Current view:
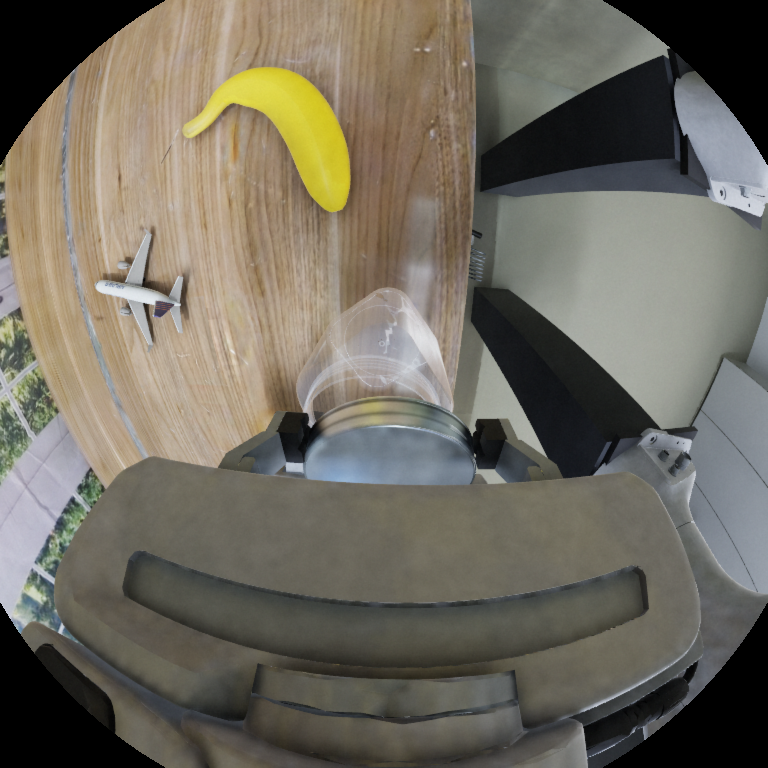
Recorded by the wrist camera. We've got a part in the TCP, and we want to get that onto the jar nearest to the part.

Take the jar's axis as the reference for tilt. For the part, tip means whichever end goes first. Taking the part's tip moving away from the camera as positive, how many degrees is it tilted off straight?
-10°

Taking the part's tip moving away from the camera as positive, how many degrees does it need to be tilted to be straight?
10°

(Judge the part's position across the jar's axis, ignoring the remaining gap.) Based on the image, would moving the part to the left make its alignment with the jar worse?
No

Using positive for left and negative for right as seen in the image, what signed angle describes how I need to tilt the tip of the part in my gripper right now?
-2°
